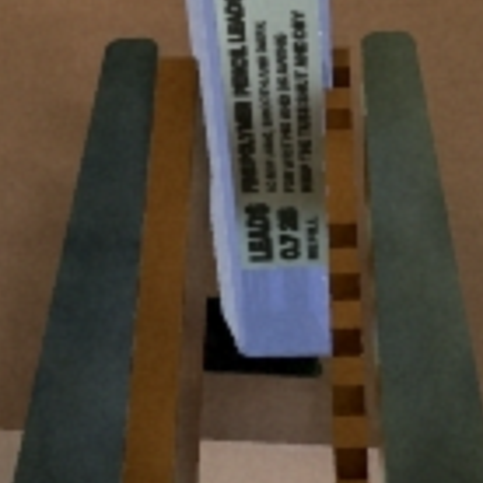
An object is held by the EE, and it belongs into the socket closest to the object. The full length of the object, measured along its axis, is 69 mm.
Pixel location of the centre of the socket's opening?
x=244, y=335
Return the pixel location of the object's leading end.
x=280, y=331
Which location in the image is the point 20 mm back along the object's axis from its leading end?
x=270, y=196
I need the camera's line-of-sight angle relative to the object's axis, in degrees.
32 deg
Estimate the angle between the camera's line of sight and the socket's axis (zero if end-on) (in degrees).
40 deg
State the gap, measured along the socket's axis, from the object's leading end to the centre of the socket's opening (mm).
4.2 mm
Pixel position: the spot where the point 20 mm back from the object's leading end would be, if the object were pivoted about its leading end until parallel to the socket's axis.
x=302, y=172
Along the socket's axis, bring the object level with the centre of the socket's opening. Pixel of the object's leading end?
x=276, y=361
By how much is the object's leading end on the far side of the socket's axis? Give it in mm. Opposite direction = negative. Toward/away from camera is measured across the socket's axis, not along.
-2.5
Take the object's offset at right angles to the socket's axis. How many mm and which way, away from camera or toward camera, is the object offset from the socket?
2.5 mm toward the camera.
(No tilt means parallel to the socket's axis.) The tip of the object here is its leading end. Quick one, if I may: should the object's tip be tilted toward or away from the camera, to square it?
Toward
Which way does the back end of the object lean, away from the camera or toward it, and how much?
Toward the camera, 8 degrees.
